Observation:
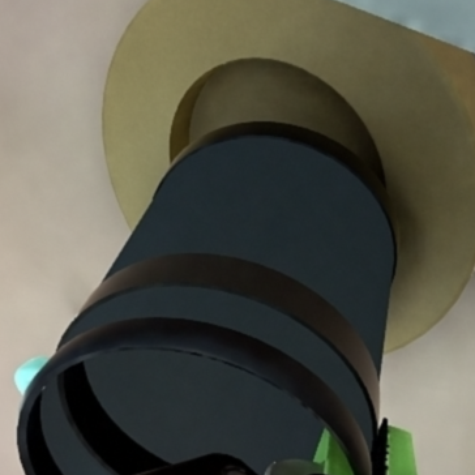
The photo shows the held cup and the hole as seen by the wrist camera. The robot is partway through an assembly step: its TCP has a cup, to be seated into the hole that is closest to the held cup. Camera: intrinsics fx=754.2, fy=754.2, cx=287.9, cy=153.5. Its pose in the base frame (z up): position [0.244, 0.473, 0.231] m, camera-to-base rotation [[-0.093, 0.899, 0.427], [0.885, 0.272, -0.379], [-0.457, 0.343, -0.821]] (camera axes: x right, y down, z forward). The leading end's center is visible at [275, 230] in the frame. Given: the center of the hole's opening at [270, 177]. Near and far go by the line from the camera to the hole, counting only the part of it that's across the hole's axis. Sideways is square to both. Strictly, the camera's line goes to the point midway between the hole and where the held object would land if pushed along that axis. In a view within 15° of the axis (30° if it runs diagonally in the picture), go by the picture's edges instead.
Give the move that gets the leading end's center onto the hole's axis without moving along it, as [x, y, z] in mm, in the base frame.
[-11.1, -9.8, 0.0]
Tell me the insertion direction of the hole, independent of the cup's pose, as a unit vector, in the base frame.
[0.00, 0.00, -1.00]
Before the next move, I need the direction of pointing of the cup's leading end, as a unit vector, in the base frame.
[-0.07, -0.29, -0.95]
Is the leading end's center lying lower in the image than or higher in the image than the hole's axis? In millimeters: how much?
14.6 mm lower
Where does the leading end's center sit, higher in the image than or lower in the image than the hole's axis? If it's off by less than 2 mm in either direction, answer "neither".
lower
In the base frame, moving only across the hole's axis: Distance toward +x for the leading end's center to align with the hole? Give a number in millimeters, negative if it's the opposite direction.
-11.1
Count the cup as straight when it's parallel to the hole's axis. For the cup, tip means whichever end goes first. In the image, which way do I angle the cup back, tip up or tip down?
Tip down
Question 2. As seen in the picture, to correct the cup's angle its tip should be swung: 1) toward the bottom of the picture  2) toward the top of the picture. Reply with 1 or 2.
1
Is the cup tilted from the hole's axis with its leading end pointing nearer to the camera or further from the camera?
further
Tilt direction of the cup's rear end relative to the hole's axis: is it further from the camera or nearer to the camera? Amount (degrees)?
8° nearer
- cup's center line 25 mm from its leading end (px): [259, 277]
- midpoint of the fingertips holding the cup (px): [354, 455]
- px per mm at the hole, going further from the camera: 2.4
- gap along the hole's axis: 12.6 mm
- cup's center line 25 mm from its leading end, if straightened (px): [236, 266]
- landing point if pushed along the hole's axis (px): [292, 214]
